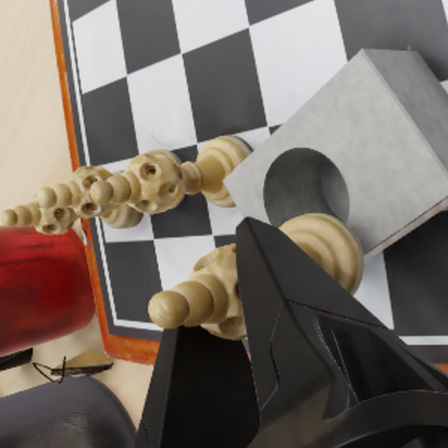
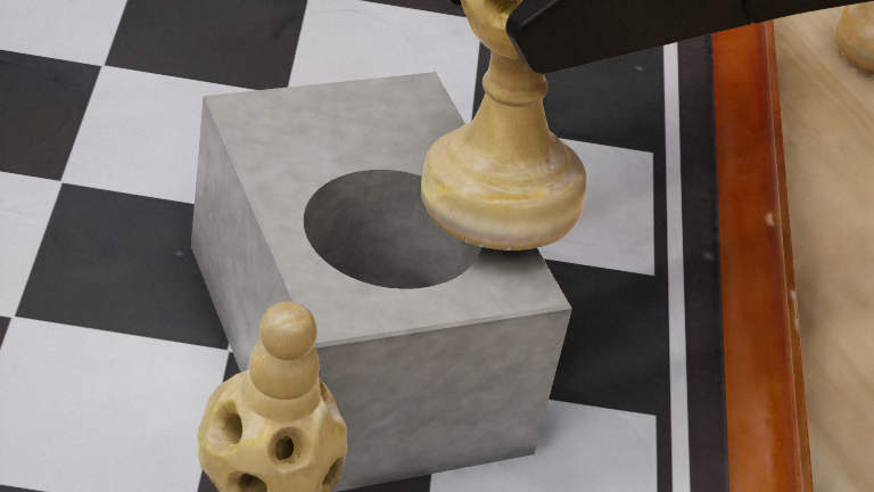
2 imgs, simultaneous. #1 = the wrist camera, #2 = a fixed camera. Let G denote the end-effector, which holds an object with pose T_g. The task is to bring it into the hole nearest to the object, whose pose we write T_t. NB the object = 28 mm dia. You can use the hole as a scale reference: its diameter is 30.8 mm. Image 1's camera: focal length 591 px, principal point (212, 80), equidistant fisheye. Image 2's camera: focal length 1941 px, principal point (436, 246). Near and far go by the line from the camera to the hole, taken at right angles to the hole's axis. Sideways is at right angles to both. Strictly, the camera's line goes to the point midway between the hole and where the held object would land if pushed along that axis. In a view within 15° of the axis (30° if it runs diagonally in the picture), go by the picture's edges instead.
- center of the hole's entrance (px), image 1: (304, 199)
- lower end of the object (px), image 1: (322, 260)
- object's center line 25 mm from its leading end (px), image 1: (275, 278)
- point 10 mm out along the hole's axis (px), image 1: (283, 206)
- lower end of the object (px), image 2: (500, 208)
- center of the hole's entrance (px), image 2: (393, 227)
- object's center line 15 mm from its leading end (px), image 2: (510, 132)
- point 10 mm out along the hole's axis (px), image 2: (401, 182)
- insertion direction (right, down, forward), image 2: [-0.14, 0.75, 0.65]
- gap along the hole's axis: 3.7 mm
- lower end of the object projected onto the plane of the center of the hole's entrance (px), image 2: (497, 224)
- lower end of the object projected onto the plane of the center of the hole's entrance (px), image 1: (329, 257)
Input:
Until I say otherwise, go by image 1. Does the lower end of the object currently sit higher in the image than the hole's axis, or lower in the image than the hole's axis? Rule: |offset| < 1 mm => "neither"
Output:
lower
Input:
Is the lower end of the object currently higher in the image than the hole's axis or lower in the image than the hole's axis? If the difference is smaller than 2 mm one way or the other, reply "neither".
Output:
lower
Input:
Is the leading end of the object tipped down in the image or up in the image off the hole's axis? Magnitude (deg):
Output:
2° down
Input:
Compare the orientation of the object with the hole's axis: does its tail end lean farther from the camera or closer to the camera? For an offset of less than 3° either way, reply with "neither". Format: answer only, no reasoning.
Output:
closer
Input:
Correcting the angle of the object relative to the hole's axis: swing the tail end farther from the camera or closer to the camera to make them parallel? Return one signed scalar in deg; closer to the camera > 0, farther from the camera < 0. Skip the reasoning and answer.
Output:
-8
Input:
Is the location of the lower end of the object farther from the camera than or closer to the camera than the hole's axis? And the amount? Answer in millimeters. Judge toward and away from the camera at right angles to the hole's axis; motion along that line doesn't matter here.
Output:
1.2 mm closer
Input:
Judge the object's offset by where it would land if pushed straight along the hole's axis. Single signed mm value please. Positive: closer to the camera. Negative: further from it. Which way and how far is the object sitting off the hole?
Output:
1.2
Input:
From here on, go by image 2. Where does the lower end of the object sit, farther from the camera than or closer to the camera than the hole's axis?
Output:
farther
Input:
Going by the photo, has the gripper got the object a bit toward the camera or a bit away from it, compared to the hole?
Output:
A bit away from the camera, 6.0 mm.
